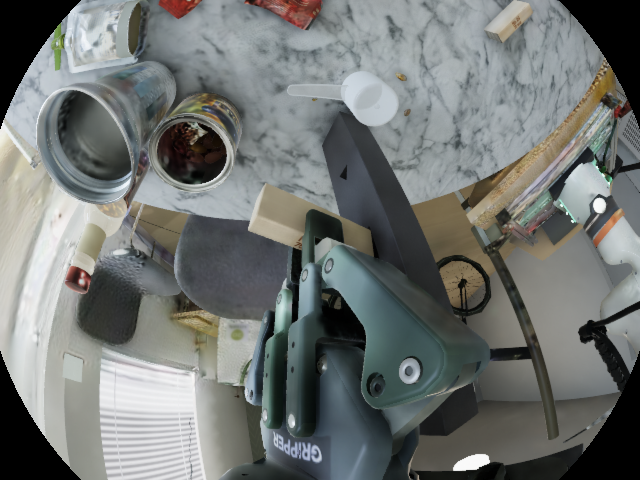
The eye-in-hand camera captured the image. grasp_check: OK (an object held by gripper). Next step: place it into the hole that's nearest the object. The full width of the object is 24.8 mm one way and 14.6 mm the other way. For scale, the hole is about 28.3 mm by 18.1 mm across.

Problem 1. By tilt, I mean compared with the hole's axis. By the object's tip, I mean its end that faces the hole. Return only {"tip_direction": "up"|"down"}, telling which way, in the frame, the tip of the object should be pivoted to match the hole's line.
{"tip_direction": "up"}

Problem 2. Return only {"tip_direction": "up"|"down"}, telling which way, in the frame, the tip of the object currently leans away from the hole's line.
{"tip_direction": "down"}

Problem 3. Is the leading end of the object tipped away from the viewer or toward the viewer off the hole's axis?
away

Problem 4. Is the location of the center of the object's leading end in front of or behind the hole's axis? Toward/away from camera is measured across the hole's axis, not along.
in front

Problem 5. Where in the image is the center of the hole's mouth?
x=367, y=250

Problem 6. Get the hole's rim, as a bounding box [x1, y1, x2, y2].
[356, 225, 380, 274]

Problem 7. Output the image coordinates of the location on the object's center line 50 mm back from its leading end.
x=297, y=222

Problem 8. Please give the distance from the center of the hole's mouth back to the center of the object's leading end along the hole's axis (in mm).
4.4 mm

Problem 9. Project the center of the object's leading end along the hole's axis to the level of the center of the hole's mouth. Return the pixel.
x=371, y=251

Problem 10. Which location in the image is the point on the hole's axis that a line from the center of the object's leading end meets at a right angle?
x=362, y=249
